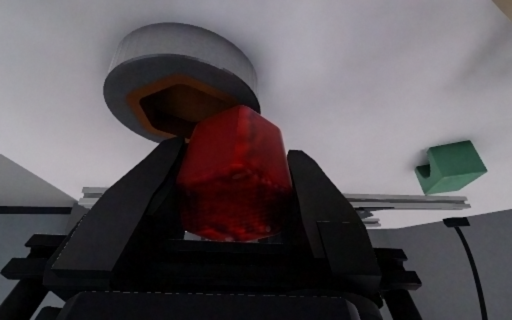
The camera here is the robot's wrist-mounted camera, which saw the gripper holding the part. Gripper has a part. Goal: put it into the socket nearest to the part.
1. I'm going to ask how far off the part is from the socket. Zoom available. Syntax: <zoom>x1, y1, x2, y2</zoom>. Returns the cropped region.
<zoom>50, 0, 360, 310</zoom>
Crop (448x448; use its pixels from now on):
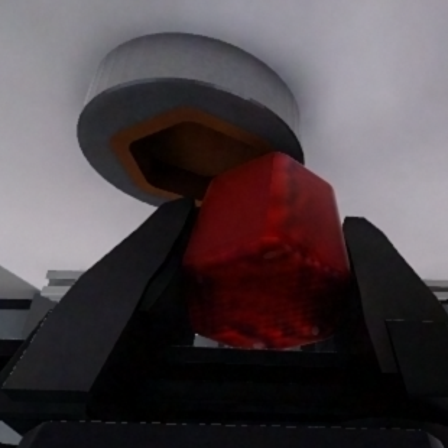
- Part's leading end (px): [272, 210]
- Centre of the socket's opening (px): [200, 169]
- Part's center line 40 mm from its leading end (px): [263, 305]
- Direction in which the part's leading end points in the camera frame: [-0.01, -0.62, 0.79]
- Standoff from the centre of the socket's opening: 15.9 mm
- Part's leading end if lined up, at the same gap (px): [196, 208]
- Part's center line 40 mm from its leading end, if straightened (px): [273, 334]
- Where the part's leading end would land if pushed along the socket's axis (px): [271, 171]
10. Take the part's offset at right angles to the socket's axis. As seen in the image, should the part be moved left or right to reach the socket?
Left
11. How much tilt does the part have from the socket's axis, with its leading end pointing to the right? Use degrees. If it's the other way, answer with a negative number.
6.8
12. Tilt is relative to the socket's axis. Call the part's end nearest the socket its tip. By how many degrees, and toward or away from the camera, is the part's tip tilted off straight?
26.1 degrees, away from the camera.
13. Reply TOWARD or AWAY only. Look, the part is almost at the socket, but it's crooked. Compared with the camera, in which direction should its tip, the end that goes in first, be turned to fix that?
TOWARD
